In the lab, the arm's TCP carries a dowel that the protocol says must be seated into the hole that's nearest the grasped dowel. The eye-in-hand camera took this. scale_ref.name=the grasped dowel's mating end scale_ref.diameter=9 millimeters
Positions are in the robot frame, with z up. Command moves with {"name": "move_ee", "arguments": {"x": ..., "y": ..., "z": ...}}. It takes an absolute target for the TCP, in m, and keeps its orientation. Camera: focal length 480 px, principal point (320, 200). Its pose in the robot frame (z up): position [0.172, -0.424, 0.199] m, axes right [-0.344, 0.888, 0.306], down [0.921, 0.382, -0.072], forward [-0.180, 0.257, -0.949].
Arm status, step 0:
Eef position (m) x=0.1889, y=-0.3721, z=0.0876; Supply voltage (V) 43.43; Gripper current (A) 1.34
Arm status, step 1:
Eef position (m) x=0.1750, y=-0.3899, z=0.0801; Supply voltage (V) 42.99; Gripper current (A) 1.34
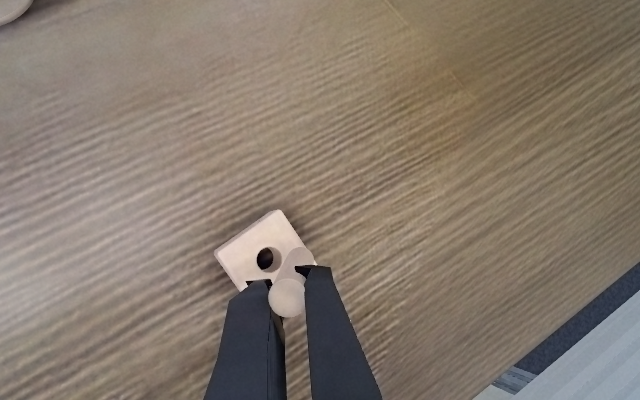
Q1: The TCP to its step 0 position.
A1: {"name": "move_ee", "arguments": {"x": 0.1889, "y": -0.3721, "z": 0.0876}}

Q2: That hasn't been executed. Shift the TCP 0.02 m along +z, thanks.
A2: {"name": "move_ee", "arguments": {"x": 0.1750, "y": -0.3899, "z": 0.1001}}
